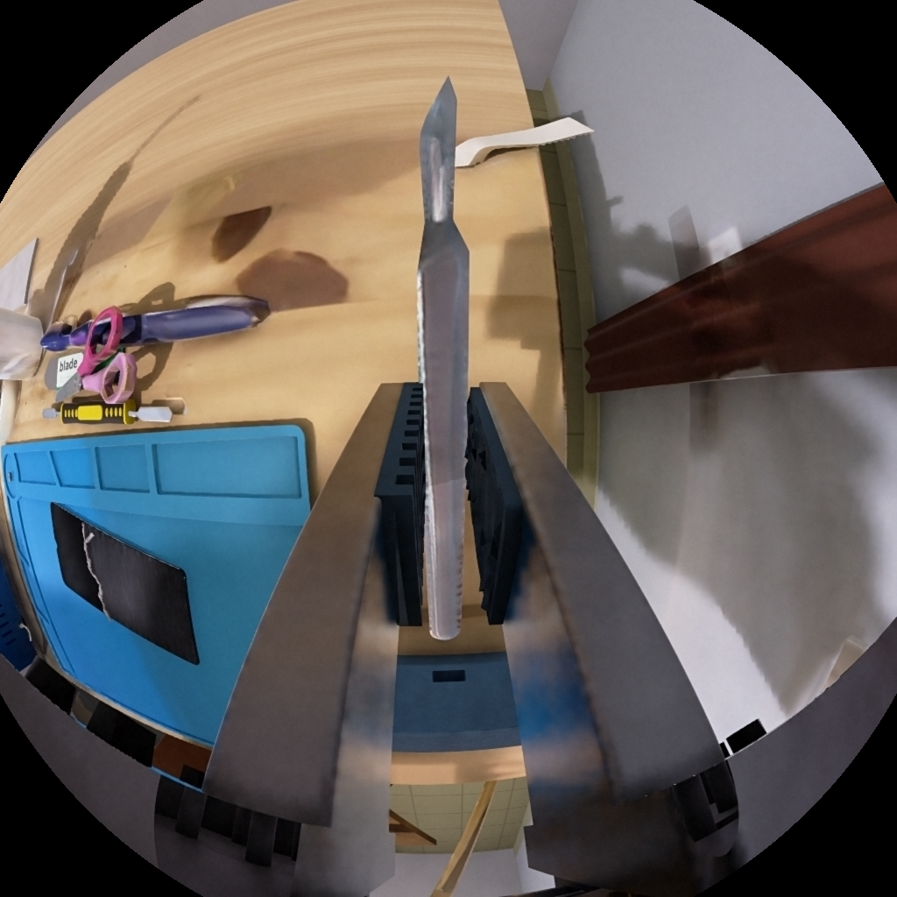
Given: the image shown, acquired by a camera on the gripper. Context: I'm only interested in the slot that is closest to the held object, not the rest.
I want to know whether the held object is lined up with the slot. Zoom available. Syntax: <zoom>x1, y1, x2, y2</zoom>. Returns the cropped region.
<zoom>370, 550, 540, 720</zoom>
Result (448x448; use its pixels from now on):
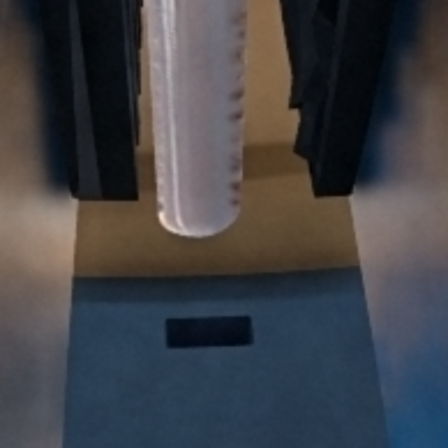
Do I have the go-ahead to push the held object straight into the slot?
Not yet. Swing the held object's rear end 3 deg closer to the camera, pivoting on its leading end. Move the held object 1.5 mm right and 1.7 mm farther from the camera. Then guide it straight in.
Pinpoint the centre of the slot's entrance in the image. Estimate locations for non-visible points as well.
(208, 332)
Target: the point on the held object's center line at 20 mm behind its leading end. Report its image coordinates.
(195, 128)
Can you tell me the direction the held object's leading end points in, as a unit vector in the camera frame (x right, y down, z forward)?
[0.00, 0.92, 0.39]
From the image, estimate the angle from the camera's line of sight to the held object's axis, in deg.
36
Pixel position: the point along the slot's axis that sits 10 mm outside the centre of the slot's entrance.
(208, 301)
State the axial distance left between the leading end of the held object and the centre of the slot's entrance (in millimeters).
32.0
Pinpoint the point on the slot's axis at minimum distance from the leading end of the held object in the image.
(208, 220)
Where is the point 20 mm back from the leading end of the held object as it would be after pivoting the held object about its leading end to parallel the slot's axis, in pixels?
(195, 134)
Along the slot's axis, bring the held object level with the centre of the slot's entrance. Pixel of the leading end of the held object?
(198, 341)
